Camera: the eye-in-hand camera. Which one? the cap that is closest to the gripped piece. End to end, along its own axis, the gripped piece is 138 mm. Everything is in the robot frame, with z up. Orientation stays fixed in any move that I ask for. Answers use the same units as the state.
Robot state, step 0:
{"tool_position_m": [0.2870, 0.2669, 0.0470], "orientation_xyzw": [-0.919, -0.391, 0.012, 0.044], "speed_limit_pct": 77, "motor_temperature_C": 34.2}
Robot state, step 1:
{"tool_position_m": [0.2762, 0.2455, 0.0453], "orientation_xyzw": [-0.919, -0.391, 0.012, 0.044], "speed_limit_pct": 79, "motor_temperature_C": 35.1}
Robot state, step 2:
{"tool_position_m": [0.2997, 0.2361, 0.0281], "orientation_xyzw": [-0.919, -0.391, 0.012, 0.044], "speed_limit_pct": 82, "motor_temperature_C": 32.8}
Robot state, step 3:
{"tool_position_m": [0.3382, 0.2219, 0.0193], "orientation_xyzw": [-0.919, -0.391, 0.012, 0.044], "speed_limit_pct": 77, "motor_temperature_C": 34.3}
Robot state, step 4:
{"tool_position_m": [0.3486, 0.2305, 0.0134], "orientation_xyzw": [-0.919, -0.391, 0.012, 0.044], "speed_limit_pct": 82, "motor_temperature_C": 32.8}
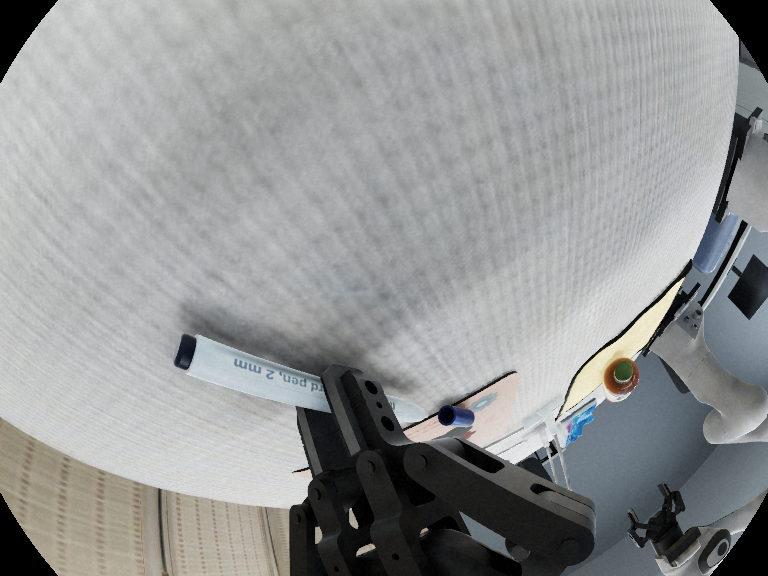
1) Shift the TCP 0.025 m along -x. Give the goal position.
[0.3236, 0.2305, 0.0134]
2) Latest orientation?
[-0.919, -0.391, 0.012, 0.044]
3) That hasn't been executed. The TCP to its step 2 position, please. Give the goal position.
[0.2997, 0.2361, 0.0281]
